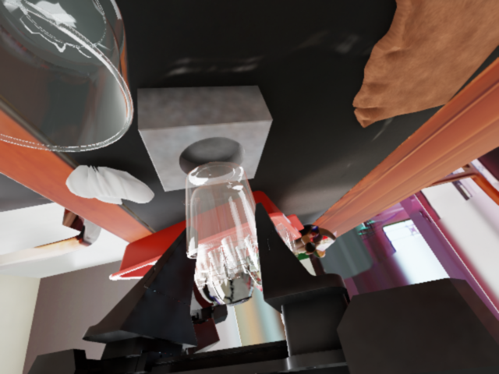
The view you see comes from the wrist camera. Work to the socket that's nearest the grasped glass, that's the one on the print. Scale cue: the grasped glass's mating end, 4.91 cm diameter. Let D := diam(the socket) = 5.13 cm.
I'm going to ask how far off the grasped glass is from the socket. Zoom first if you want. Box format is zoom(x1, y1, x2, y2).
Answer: zoom(90, 90, 300, 300)
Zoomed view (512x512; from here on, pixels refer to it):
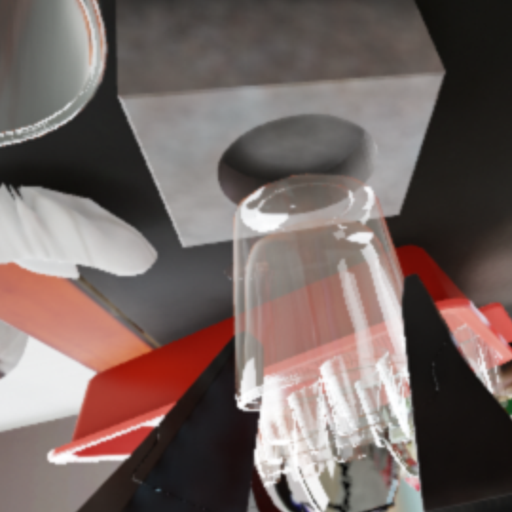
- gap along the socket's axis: 8 mm
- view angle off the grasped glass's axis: 63 degrees

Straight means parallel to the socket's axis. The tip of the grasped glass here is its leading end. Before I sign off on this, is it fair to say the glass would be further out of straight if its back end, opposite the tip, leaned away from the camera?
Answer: Yes
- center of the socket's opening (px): (300, 171)
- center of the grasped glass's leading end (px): (305, 206)
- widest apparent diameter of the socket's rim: 162 px
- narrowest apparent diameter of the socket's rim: 97 px
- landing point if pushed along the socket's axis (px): (300, 186)
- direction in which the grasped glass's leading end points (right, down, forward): [-0.23, -0.90, 0.37]

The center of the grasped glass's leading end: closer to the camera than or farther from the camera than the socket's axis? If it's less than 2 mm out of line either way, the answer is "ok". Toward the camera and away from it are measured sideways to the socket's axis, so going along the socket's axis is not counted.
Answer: farther

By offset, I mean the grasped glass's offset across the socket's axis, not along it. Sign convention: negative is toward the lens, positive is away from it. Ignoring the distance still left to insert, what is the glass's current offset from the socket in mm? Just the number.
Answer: 9
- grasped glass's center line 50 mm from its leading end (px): (333, 358)
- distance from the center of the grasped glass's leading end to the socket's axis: 9 mm
